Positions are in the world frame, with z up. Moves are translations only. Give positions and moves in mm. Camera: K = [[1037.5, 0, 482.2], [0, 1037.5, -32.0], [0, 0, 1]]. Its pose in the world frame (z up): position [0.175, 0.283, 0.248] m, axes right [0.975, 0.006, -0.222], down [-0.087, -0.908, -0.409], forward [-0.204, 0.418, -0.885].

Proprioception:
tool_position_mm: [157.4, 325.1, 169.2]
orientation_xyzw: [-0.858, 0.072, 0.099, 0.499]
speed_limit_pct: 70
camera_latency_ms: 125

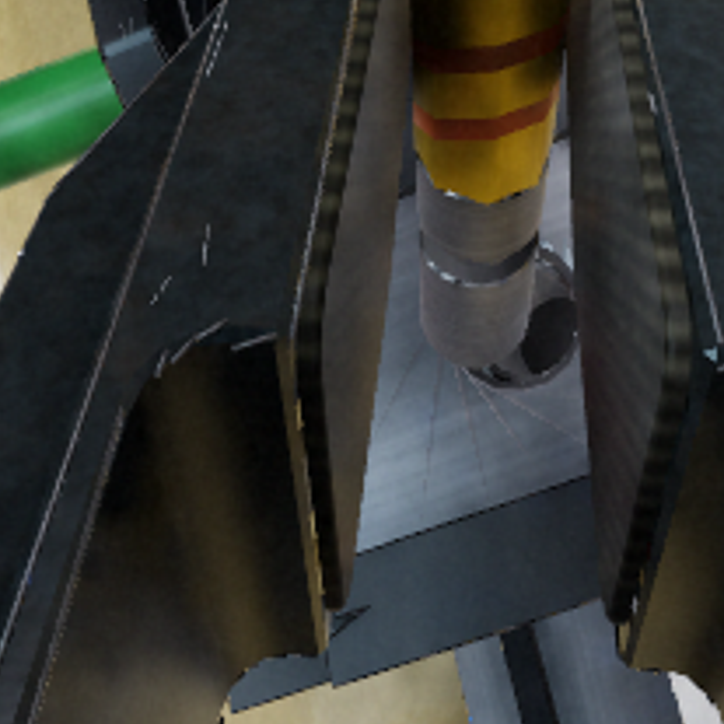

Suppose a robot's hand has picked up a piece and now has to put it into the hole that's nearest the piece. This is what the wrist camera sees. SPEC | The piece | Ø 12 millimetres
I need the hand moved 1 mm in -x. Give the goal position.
[156.4, 325.1, 169.2]

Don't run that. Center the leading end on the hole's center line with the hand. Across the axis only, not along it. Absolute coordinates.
[160.4, 327.1, 169.2]

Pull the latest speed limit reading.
70%
